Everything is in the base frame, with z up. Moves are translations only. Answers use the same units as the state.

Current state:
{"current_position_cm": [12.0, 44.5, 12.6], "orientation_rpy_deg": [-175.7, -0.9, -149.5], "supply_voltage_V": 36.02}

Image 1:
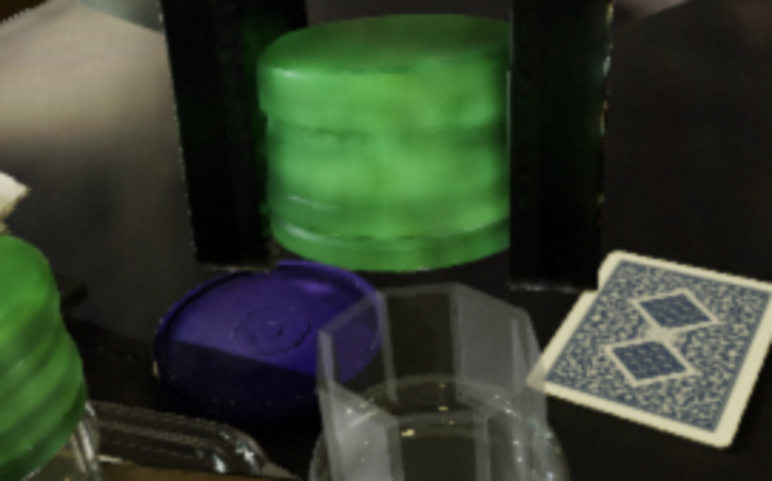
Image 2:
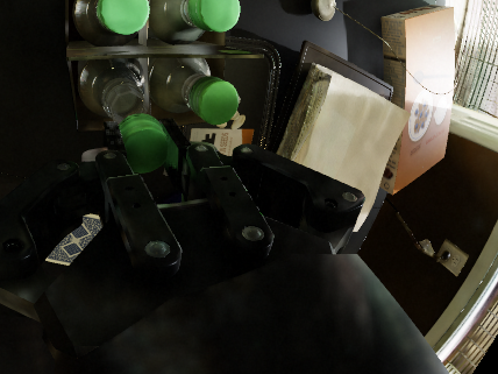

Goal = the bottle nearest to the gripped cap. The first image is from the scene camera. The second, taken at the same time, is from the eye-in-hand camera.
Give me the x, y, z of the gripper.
[12.0, 44.5, 12.6]

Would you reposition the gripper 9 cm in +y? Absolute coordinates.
[12.0, 53.5, 12.6]
